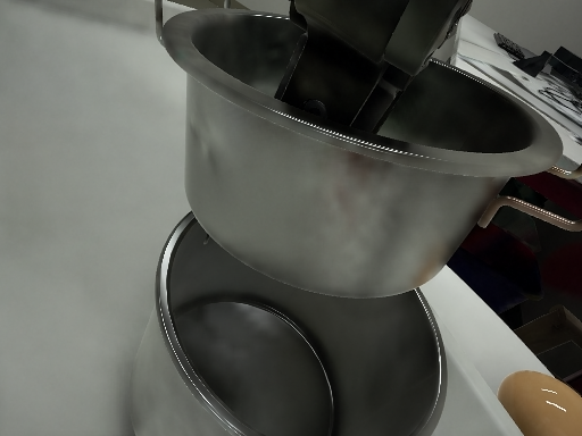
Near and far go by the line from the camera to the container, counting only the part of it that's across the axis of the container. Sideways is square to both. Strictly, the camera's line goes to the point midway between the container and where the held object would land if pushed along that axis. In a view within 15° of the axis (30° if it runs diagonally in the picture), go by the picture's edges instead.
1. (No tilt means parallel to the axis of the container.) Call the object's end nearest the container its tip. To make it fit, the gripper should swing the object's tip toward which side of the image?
Left
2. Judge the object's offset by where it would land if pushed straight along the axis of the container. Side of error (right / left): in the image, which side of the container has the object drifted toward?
Left
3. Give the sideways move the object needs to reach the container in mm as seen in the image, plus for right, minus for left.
+17.1 mm
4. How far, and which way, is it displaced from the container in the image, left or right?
17.1 mm left
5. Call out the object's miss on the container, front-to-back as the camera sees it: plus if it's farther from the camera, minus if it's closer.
+18.9 mm
